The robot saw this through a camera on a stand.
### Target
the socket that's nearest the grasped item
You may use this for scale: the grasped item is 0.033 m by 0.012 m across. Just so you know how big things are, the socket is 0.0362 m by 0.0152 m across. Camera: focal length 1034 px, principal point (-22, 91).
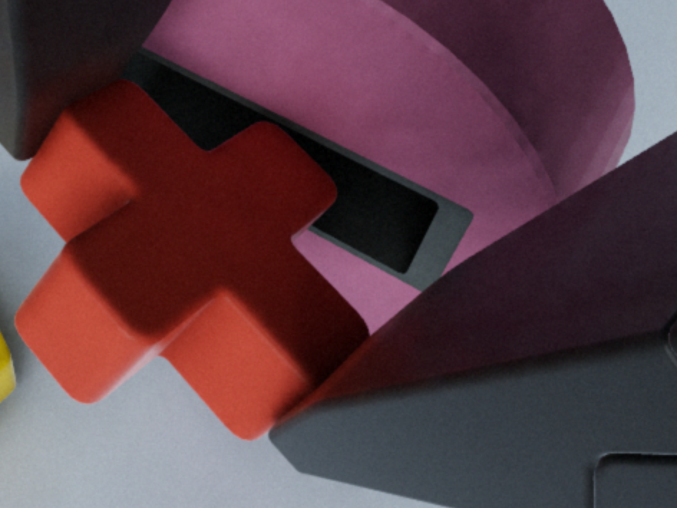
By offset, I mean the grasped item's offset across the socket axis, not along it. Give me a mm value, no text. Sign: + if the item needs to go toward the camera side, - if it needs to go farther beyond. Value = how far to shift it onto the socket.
-3.4

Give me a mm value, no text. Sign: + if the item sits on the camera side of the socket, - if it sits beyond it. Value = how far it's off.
3.4

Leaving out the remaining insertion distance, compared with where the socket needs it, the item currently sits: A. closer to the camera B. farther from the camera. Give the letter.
A

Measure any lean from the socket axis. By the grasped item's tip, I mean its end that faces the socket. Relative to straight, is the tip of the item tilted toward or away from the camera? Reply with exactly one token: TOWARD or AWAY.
AWAY

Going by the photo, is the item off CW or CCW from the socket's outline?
It's off 15° CW.

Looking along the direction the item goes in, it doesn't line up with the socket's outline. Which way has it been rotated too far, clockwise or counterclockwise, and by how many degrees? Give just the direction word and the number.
clockwise 15

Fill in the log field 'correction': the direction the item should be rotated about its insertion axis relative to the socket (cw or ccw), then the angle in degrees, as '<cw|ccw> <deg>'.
ccw 15

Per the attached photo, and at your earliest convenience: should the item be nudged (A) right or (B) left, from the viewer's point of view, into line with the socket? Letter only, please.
B

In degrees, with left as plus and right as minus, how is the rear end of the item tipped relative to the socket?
+12°

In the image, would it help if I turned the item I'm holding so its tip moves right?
No

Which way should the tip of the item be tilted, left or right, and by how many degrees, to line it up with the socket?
Left, 12 degrees
